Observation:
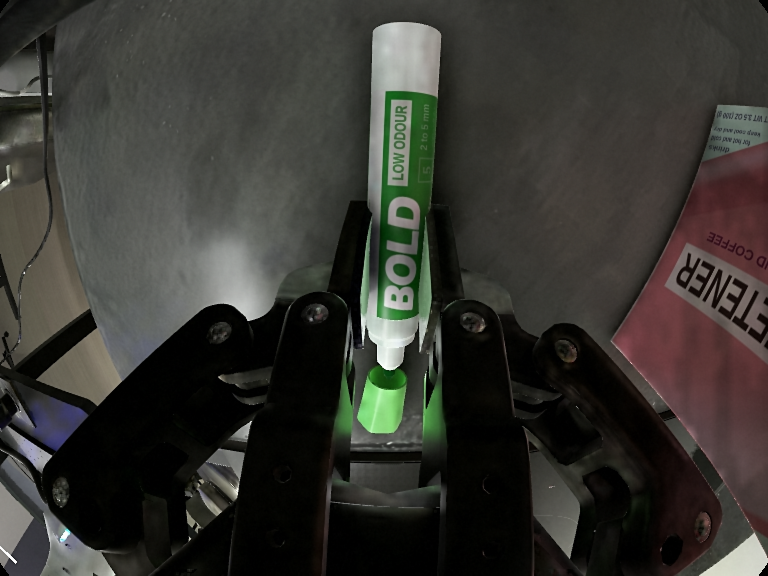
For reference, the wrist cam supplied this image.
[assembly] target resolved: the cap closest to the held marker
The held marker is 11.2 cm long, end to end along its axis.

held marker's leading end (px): (388, 378)
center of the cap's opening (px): (387, 376)
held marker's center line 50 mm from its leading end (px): (396, 245)
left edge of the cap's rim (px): (369, 373)
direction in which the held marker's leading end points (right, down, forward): [-0.04, 0.91, 0.42]
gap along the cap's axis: 2.1 mm
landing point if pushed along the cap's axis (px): (387, 382)
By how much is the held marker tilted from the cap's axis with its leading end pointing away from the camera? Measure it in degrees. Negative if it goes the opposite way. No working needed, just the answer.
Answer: 1
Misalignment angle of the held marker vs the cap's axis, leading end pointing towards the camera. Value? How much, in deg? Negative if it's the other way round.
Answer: -1
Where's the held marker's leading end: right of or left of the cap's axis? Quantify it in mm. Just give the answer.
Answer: right, 0.5 mm
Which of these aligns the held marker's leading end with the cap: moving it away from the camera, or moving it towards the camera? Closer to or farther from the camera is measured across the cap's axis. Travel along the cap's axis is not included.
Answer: away
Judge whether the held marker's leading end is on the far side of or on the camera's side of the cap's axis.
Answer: camera's side
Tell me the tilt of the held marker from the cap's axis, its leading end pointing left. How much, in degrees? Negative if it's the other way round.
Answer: -6
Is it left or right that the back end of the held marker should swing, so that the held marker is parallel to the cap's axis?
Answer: right
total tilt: 6°
